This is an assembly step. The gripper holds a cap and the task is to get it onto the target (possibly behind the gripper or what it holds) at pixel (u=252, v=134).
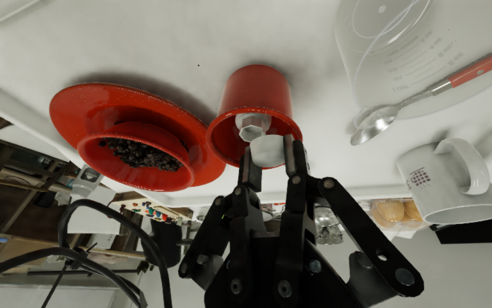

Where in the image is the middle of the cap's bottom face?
[268, 144]

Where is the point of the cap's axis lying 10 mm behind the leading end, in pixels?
[269, 154]

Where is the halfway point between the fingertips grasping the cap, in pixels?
[271, 146]

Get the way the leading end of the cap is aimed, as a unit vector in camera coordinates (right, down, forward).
[-0.06, -0.91, 0.40]

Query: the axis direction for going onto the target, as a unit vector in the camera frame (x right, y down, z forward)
[0.07, -0.81, 0.58]

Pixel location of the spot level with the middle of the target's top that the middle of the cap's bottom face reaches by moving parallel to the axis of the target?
[268, 126]

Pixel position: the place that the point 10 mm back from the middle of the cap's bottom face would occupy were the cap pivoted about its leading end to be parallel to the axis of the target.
[268, 153]

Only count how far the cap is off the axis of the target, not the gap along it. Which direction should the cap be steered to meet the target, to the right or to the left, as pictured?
It should be steered to the left.

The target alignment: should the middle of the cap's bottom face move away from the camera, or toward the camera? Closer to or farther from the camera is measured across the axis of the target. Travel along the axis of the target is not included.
Away

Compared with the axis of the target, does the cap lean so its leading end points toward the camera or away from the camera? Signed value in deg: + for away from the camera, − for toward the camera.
-12

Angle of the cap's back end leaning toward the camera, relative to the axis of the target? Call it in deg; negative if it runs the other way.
-12
